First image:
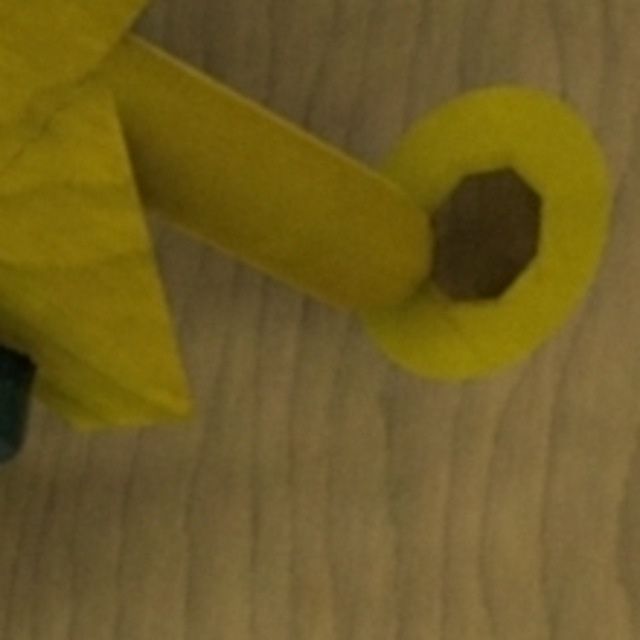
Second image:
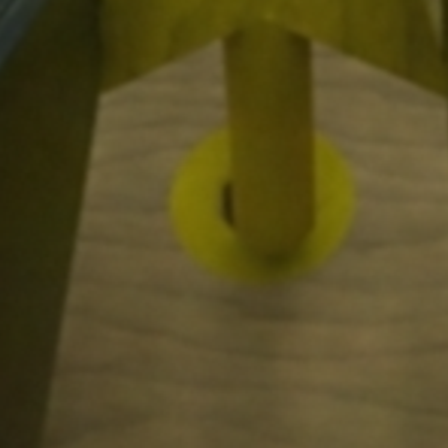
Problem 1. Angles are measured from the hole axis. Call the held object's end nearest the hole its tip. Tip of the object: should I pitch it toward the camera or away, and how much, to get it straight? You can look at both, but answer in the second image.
Away, 3°

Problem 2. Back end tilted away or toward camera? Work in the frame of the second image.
away

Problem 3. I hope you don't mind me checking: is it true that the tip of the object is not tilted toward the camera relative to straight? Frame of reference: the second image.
No

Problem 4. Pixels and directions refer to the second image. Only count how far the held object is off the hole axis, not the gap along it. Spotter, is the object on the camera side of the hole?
Yes

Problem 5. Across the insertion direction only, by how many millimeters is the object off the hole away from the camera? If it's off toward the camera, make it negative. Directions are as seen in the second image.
-6.1 mm

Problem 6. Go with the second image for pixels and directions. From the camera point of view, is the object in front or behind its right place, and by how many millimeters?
In front, 6.1 mm

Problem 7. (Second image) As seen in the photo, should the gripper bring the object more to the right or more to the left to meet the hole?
It should bring it more to the left.
